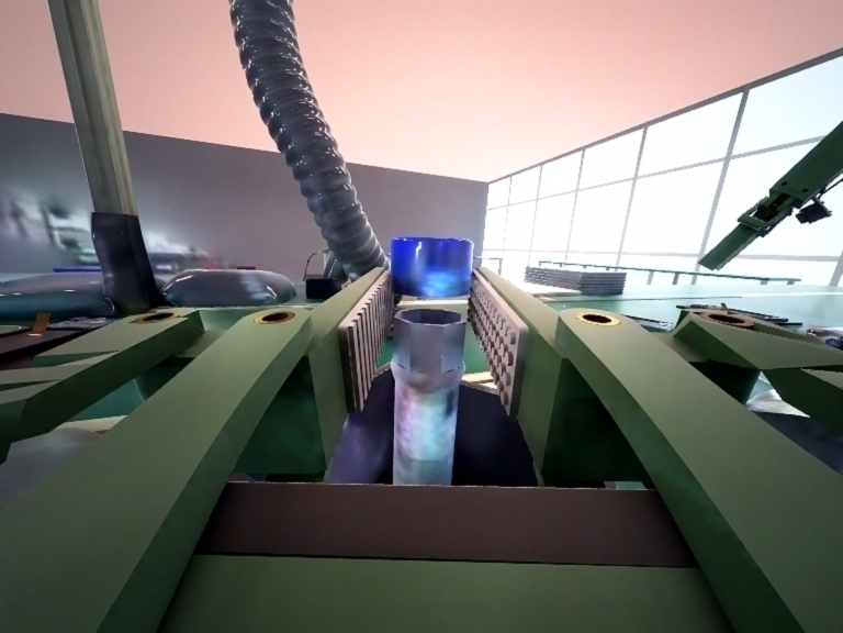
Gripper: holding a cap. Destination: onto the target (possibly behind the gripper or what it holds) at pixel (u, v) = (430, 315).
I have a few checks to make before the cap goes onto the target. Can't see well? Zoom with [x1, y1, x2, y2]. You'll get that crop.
[340, 200, 490, 350]
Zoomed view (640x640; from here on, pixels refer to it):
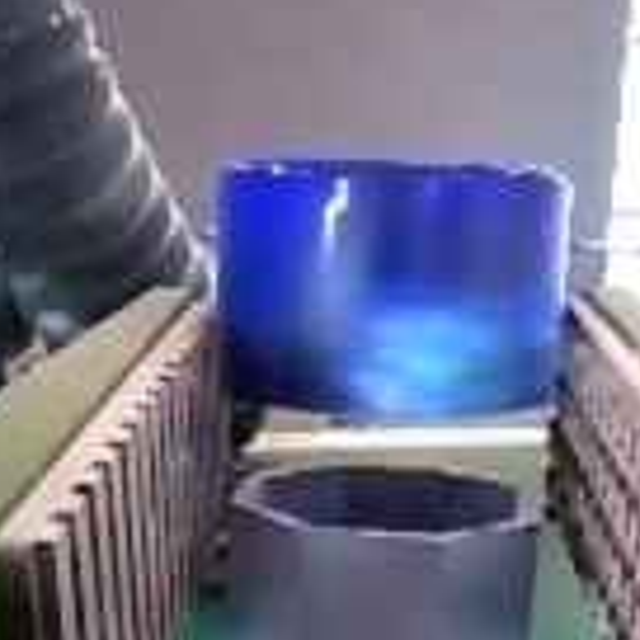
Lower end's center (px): [384, 386]
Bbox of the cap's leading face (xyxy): [215, 361, 553, 418]
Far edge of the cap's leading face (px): [386, 362]
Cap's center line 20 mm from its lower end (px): [392, 182]
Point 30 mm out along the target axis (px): [404, 150]
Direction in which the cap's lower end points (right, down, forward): [-0.03, 0.97, 0.26]
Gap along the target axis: 0.8 cm
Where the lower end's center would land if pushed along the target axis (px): [381, 461]
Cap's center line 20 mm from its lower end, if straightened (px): [395, 182]
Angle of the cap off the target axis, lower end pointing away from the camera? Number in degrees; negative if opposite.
+1
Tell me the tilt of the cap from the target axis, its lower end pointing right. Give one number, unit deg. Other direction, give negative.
+1
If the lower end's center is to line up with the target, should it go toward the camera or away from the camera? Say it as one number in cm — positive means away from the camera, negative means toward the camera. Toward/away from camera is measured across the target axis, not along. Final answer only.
-1.5
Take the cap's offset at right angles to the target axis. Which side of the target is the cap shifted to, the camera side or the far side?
The far side, 15 mm.
